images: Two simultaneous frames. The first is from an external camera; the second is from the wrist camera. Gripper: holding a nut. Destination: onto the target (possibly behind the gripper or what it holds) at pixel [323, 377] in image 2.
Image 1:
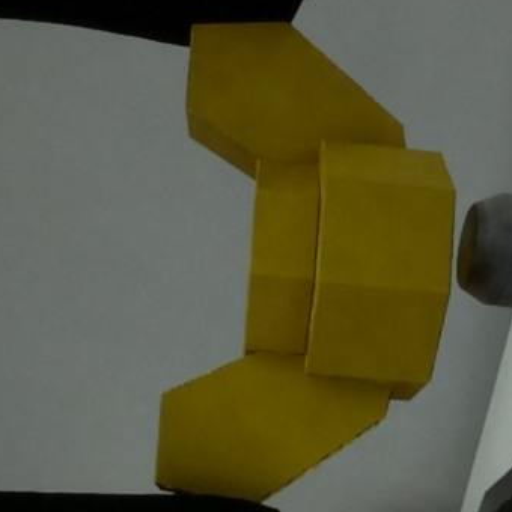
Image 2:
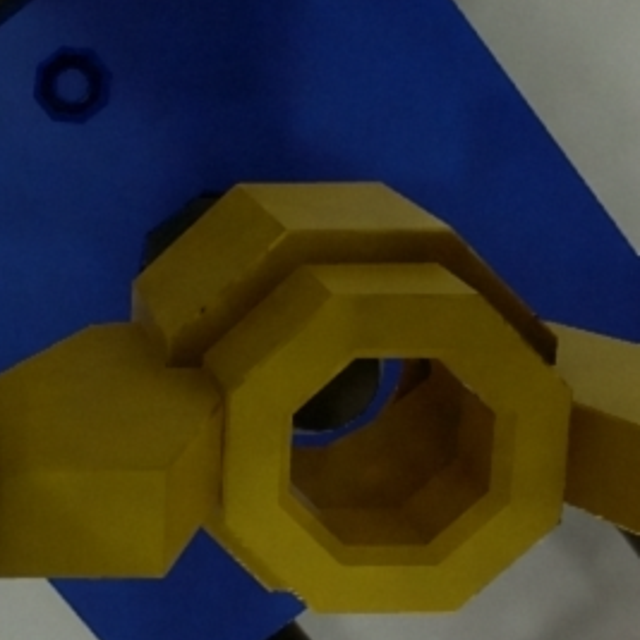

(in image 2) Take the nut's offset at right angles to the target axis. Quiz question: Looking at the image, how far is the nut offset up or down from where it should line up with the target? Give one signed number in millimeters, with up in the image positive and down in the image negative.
+5.0 mm
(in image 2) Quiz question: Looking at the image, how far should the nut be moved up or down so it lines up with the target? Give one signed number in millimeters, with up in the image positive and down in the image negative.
-5.0 mm
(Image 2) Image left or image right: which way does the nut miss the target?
Image left
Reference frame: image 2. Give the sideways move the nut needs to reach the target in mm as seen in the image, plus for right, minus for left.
+4.3 mm
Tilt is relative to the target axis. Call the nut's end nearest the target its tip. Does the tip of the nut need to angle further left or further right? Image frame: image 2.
Further left
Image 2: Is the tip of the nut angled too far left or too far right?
Too far right
